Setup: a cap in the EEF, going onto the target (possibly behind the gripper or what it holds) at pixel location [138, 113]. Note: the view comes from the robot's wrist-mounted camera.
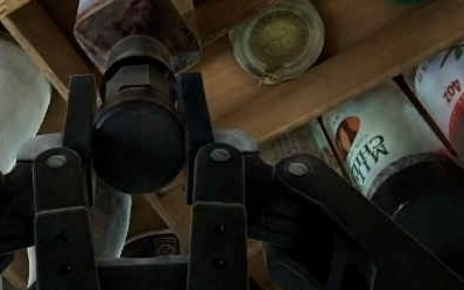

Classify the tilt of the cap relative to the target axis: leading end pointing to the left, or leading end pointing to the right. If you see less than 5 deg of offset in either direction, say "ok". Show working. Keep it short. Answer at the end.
Leading end at [137, 130]
10 mm back along its center line: [138, 140]
If it were straight, that would be at [137, 149]
The difference has a component of 0.5 px to the right
At about 3.52 px/mm, that's 0.5 / 3.52 = 0.1 mm
Its tail end leans asin(0.1 / 10) = 1° that way, so its leading end points to the left
Final answer: ok
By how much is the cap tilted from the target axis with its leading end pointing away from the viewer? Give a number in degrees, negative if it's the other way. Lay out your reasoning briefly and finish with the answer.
Leading end at [137, 130]
10 mm back along its center line: [138, 140]
If it were straight, that would be at [137, 149]
The difference has a component of 8.0 px toward the viewer
At about 2.96 px/mm, that's 8.0 / 2.96 = 2.7 mm
Its tail end leans asin(2.7 / 10) = 16° that way, so its leading end points away from the viewer
Final answer: 16
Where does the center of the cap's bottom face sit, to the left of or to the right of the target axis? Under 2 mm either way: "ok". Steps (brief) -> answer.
Leading end at [137, 130], target at [138, 113]
Gap along the axis ≈ 14.8 mm
Pushed straight on, it lands at [137, 106]
Its miss has a component of 0.8 px to the left
Scale that way ≈ 3.16 px/mm
Offset = 0.8 / 3.16 = 0.3 mm
Final answer: ok
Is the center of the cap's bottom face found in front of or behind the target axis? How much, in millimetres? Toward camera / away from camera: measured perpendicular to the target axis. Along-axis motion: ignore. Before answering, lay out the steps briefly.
Leading end at [137, 130], target at [138, 113]
Gap along the axis ≈ 14.8 mm
Pushed straight on, it lands at [137, 106]
Its miss has a component of 7.0 px toward the viewer
Scale that way ≈ 2.73 px/mm
Offset = 7.0 / 2.73 = 2.6 mm
Final answer: 2.6 mm in front
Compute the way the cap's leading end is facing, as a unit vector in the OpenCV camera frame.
[-0.06, -0.25, 0.97]
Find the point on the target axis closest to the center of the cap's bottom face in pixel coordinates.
[138, 138]
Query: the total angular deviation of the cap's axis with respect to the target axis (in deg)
16
